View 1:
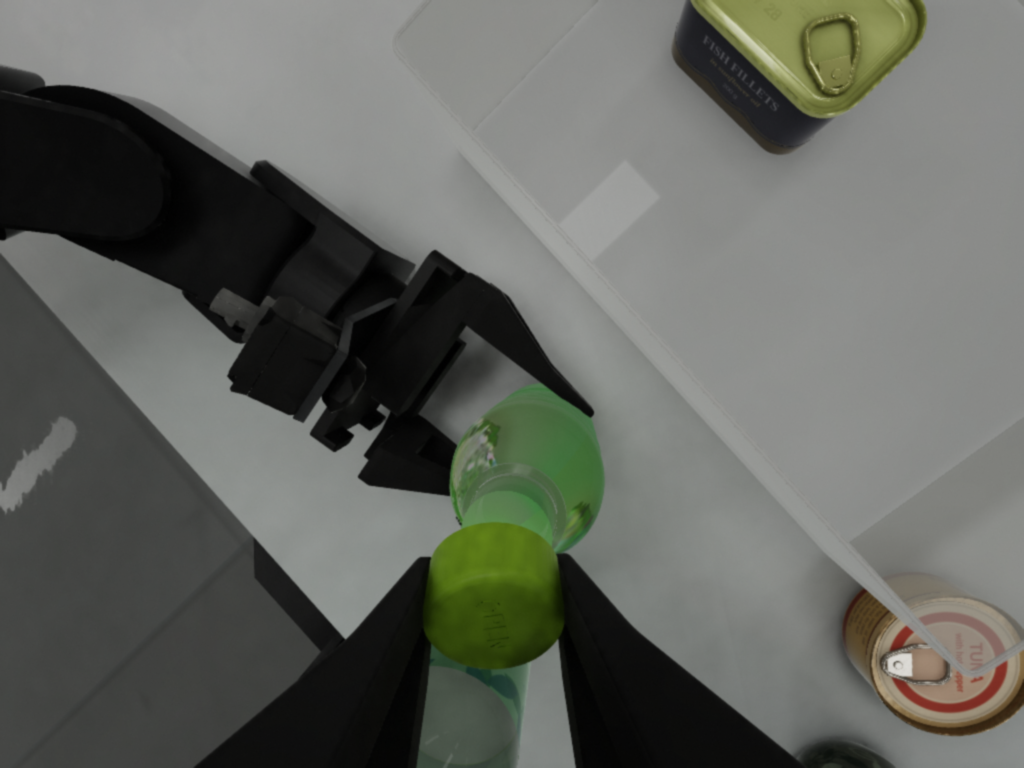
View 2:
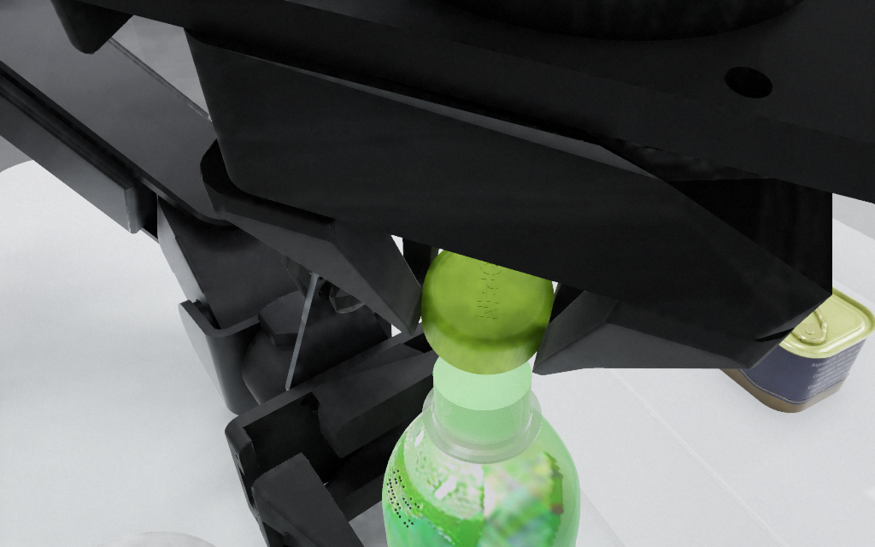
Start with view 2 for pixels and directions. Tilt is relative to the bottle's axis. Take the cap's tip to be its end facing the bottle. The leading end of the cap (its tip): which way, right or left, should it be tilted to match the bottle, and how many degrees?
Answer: Right, 4°
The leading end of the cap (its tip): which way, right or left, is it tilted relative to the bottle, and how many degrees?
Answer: Left, 4°
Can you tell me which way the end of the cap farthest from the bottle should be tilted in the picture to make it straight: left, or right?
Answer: Left
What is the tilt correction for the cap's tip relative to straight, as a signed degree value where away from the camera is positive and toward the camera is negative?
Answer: -22°
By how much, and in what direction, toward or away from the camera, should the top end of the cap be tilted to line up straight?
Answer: 22° away from the camera
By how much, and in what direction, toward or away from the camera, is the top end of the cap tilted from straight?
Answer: 22° toward the camera
